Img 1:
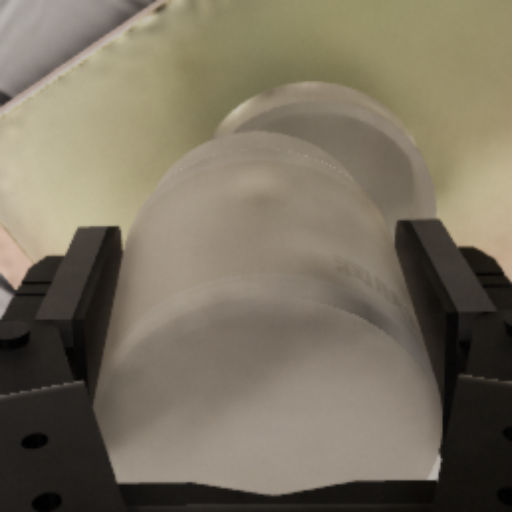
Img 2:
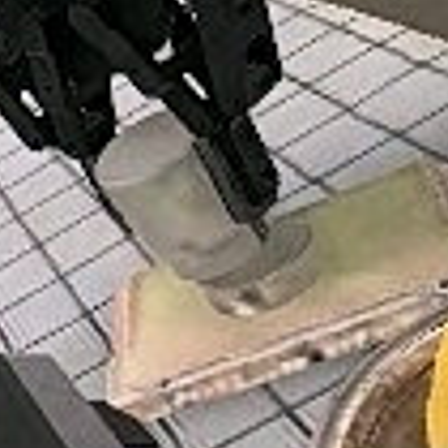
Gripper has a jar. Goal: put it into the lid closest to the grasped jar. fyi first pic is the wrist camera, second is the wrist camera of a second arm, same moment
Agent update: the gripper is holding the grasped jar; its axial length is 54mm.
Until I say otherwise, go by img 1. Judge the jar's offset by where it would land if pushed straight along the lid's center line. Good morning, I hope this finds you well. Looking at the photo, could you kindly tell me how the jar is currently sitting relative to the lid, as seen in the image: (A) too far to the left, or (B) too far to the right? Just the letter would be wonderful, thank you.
A

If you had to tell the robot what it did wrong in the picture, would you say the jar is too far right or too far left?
I'd say it's too far left.

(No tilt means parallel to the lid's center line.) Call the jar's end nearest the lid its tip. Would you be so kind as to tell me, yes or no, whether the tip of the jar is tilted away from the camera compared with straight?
No
